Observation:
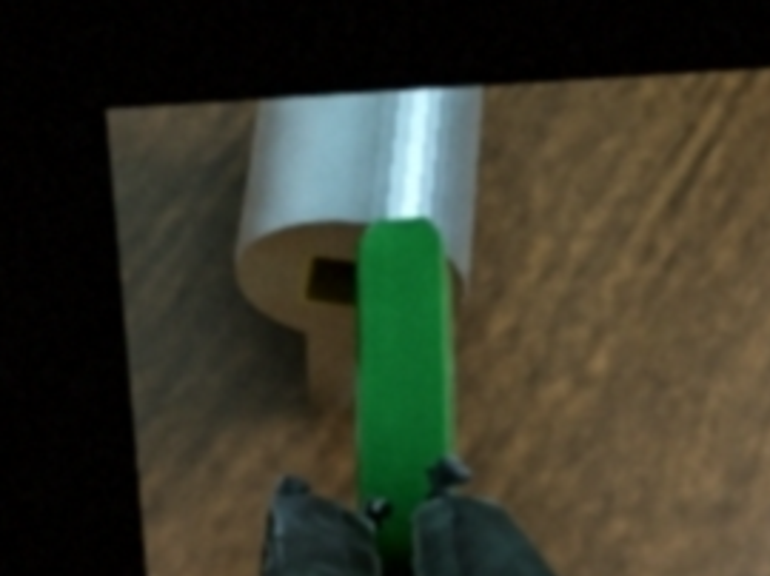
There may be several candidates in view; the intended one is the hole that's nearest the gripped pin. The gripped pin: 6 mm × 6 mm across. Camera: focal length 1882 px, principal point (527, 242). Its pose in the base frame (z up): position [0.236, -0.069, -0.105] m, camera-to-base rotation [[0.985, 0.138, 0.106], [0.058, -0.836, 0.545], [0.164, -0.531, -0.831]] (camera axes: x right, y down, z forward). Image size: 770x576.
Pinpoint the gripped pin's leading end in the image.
(403, 230)
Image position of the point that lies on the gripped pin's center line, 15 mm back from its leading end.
(407, 417)
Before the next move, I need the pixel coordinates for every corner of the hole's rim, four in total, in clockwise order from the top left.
(310, 255), (399, 267), (389, 311), (304, 300)
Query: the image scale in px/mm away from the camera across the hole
6.6
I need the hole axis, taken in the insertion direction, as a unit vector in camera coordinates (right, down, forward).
[0.05, -0.84, 0.54]
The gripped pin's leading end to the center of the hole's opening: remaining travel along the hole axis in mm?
3.3 mm
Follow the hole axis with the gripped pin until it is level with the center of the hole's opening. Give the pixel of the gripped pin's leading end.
(407, 191)
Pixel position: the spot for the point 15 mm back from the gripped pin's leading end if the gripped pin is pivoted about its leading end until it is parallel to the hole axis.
(385, 416)
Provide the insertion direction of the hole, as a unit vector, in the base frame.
[-0.01, 1.00, 0.00]
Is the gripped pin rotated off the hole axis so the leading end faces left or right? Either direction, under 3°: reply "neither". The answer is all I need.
left
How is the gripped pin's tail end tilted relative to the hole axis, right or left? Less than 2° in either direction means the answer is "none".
right
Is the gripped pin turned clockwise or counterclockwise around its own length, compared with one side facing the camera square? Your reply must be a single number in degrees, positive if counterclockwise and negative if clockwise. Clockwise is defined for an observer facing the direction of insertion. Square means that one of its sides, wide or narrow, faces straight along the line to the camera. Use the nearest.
7
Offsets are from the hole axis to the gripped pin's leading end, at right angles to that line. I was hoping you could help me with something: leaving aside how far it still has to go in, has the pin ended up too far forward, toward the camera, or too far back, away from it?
forward
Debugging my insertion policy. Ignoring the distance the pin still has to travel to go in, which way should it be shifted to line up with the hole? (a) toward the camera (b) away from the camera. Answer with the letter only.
b
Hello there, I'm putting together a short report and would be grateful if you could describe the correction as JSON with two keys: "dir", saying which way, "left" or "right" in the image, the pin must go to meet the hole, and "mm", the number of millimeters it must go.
{"dir": "left", "mm": 3.5}
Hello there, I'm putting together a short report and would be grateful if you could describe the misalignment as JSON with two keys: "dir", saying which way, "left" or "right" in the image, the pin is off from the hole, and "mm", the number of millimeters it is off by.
{"dir": "right", "mm": 3.5}
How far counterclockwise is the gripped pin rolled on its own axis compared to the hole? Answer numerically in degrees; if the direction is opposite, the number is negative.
14
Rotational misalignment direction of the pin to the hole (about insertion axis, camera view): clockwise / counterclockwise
counterclockwise
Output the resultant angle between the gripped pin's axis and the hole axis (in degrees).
6
